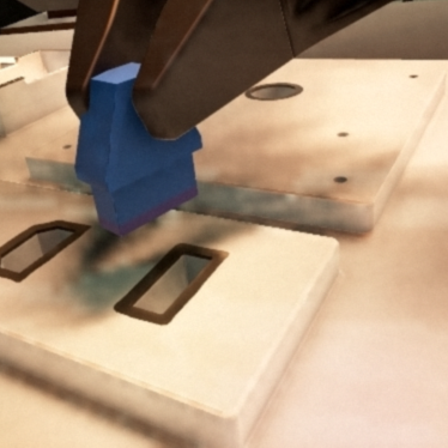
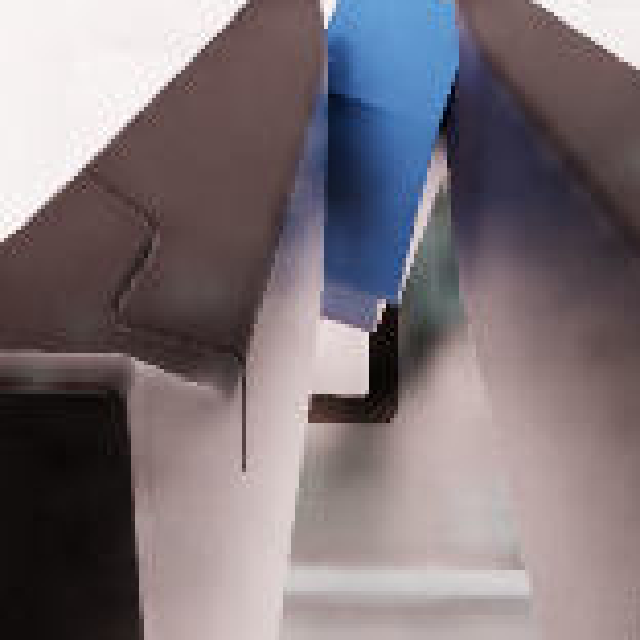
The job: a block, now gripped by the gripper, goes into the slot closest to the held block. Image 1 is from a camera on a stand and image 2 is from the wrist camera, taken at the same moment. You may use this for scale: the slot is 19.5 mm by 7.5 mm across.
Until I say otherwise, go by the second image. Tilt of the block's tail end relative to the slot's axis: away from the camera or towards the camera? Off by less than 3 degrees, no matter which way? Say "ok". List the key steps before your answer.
Lower end at (369,222)
20 mm back along its center line: (386,90)
If it were straight, that would be at (384,94)
The difference has a component of 3.7 px away from the camera
At about 12.47 px/mm, that's 3.7 / 12.47 = 0.3 mm
Its tail end leans asin(0.3 / 20) = 1° that way, so its lower end points towards the camera
Final answer: ok
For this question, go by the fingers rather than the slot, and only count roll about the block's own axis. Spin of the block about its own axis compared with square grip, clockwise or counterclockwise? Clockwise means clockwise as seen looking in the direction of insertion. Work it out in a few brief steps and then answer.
Across its lower end, its midline runs from (330,210) to (409,234)
Square in the fingers, that would run from (327,222) to (411,221)
So it's rolled about 20° clockwise
Final answer: clockwise
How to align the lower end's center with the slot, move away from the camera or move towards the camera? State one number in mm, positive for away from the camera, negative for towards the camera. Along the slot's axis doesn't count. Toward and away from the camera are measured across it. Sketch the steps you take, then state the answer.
The second image: lower end at (369,222), slot at (328,291)
The first image: lower end at (150,209), slot at (173,279)
Let g be the gap along the axis, d the offset away from the second image's camera, and s the offset to the right in the second image
s ≈ 2.9 mm
In the second image it looks 5.7 mm out along the axis: 0.4 g + 0.92 d - 0.02 s = 5.7
In the first image it looks 13.2 mm out along the axis: 0.82 g - 0.43 d + 0.37 s = 13.2
Solving: g = 14.7 mm, d = -0.1 mm
Final answer: 0.1
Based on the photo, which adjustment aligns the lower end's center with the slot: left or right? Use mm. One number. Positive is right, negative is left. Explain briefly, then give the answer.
Lower end at (369,222), slot at (328,291)
Gap along the axis ≈ 14.7 mm
Pushed straight in, it lands at (361,295)
Its miss has a component of 33.1 px right
Scale that way ≈ 11.44 px/mm
Offset = 33.1 / 11.44 = 2.9 mm
Final answer: -2.9
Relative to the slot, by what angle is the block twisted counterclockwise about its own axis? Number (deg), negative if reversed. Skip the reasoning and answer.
-17
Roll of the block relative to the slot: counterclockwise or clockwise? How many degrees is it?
clockwise, 17 degrees
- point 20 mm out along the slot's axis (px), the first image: (158,186)
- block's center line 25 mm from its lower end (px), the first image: (125,77)
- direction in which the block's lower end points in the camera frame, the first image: [0.14, 0.89, 0.44]
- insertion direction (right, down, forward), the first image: [0.13, 0.89, 0.43]
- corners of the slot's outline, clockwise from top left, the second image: (289,192), (372,194), (369,396), (280,393)
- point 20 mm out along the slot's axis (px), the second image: (335,187)
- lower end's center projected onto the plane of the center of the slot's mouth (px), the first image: (161,275)
